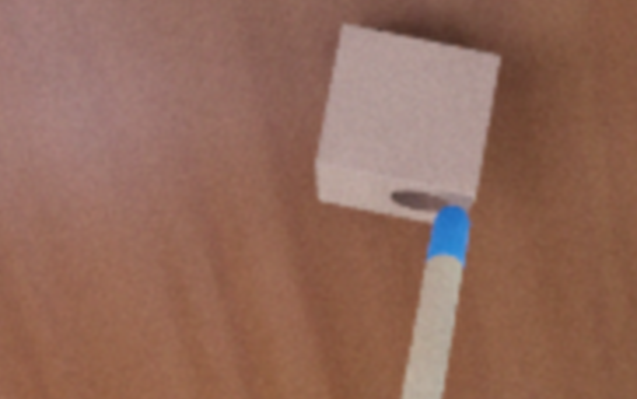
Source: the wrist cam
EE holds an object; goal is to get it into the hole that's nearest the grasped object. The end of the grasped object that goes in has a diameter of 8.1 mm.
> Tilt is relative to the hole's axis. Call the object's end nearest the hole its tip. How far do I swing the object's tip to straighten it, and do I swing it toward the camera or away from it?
24°, toward the camera
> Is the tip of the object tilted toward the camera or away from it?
away
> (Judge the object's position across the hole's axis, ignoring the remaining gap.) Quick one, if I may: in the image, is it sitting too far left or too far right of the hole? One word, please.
right
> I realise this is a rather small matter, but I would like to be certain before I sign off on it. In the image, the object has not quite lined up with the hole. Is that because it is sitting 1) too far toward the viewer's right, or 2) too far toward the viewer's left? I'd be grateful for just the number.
1
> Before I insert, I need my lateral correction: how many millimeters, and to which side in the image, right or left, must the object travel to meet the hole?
7.7 mm, left
